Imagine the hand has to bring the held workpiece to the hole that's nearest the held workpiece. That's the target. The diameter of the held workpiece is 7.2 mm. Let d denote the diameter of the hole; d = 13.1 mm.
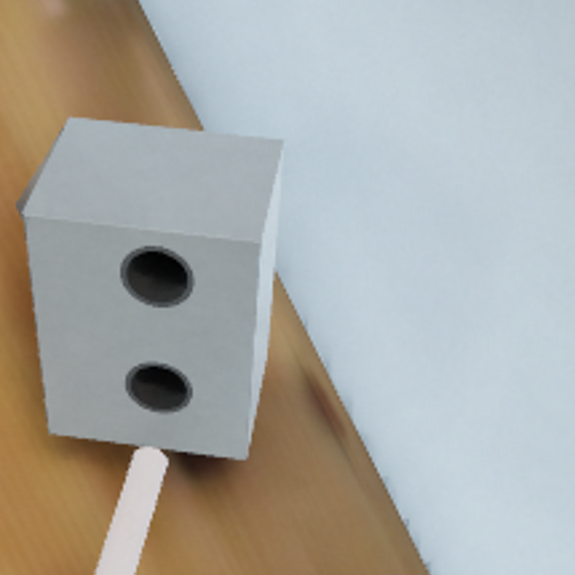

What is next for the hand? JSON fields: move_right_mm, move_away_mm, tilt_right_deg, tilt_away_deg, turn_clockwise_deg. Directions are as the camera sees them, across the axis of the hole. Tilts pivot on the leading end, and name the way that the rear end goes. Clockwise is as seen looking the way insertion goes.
{"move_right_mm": -2.5, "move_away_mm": 7.2, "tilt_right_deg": 1, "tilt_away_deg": -3, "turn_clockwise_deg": 0}
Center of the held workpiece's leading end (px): (151, 457)
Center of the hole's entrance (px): (158, 388)
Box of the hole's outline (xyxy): [130, 366, 186, 409]
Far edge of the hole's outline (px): (153, 407)
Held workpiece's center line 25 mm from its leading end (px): (121, 553)
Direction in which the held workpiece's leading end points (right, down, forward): [0.20, -0.75, 0.64]
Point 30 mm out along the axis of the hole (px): (130, 484)
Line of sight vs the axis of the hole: 44 degrees
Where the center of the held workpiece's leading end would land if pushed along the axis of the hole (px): (175, 369)
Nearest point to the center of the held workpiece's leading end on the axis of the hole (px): (133, 476)
